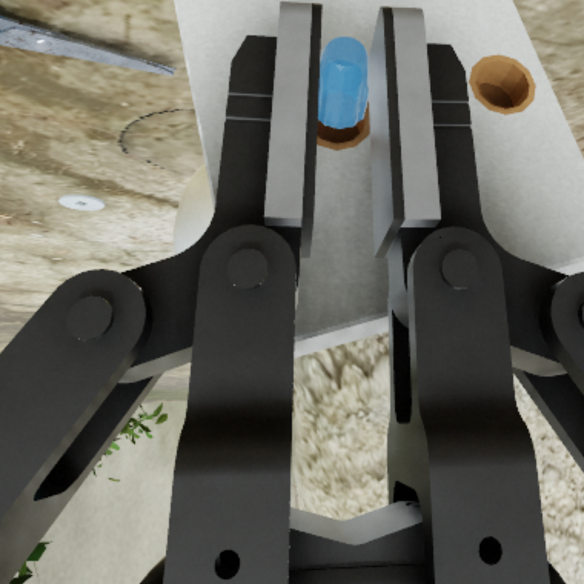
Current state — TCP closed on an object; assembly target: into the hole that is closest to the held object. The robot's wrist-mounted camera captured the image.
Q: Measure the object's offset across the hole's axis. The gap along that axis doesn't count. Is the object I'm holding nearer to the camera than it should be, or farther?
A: It's farther than it should be.
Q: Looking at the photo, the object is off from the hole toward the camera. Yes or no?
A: No
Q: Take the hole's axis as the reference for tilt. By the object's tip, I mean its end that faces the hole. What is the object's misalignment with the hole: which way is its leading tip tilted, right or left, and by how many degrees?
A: Right, 2.0 degrees
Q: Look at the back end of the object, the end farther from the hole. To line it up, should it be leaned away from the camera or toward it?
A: Toward it
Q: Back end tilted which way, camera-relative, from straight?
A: Away from the camera.
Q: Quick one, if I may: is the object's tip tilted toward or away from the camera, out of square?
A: Toward
